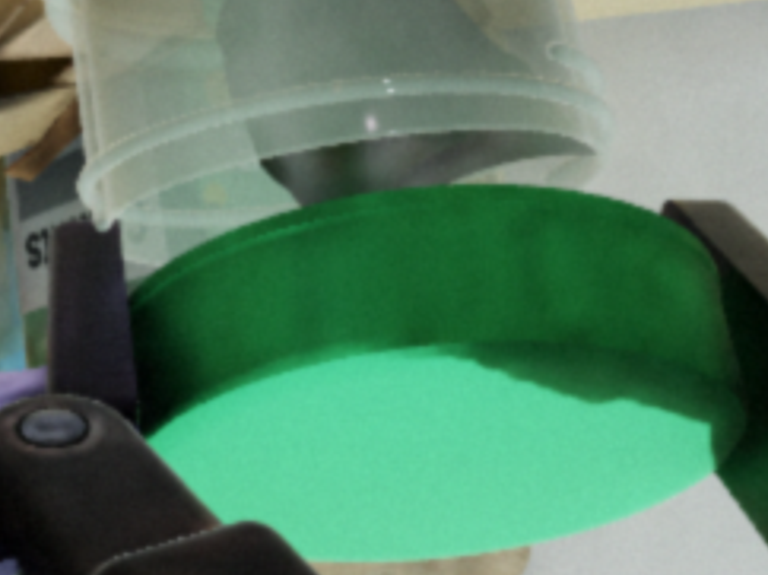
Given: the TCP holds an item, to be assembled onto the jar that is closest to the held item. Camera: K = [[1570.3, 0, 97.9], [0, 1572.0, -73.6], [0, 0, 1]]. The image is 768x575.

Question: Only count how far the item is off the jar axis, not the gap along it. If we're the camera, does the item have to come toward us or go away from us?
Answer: toward us
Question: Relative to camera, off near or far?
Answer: Far
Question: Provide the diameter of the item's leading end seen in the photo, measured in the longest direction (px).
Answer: 613 px
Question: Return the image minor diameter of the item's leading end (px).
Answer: 249 px
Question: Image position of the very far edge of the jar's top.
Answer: [361, 256]
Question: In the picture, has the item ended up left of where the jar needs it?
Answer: No
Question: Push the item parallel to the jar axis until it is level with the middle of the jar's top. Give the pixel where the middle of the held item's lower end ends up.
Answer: [383, 208]
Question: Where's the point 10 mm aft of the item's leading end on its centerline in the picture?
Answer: [424, 431]
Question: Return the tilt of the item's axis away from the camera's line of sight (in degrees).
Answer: 67 degrees
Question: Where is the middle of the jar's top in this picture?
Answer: [349, 207]
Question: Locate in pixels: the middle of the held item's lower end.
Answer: [407, 332]
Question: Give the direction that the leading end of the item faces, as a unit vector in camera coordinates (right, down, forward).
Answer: [-0.04, -0.78, 0.62]
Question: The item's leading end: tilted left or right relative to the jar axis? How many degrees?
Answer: right, 2 degrees
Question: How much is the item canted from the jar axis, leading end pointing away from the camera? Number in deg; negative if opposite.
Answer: 15
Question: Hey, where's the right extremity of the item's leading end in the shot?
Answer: [718, 293]
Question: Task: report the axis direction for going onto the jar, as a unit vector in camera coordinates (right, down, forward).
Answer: [-0.12, -0.91, 0.41]
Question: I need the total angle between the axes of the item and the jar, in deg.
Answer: 15 degrees
